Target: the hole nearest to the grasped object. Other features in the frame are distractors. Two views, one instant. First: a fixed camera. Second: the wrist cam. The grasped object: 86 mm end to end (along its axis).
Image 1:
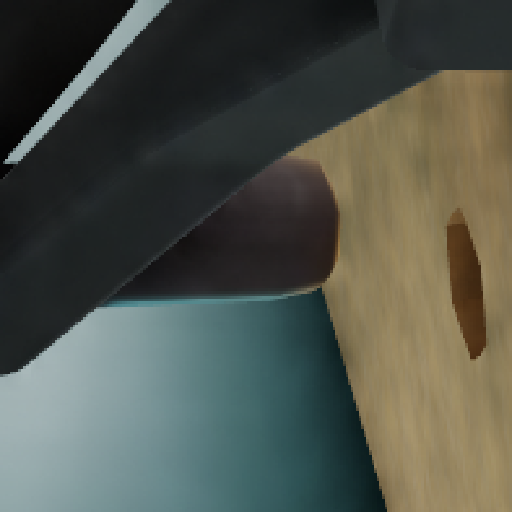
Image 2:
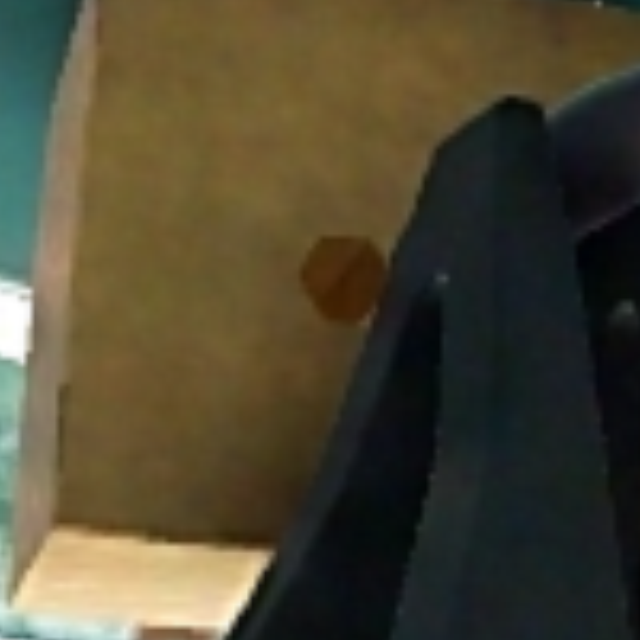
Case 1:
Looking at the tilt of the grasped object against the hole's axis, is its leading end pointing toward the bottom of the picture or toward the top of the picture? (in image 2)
up
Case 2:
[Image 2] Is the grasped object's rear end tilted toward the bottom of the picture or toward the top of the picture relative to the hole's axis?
down
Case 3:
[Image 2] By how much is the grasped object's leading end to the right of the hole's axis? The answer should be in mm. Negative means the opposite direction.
6
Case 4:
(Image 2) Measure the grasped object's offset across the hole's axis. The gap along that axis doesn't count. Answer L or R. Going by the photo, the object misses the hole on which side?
R
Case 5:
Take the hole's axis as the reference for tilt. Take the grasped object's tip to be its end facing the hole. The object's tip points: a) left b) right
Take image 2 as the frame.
a
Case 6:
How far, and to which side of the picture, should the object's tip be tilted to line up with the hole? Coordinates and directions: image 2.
2° to the right
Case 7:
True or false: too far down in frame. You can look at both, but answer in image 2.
True
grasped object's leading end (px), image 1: (329, 225)
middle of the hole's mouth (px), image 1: (466, 284)
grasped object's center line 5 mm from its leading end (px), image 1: (258, 228)
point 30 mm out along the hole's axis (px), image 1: (28, 351)
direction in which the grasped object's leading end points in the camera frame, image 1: [0.95, -0.03, 0.32]
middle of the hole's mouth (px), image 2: (348, 279)
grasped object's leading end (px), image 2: (427, 265)
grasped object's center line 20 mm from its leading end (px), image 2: (510, 211)
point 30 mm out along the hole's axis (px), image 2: (448, 157)
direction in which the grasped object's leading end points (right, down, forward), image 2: [-0.41, 0.38, 0.83]
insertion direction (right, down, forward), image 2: [-0.38, 0.50, 0.78]
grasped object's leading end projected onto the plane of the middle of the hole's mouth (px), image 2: (401, 293)
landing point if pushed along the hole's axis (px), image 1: (445, 208)
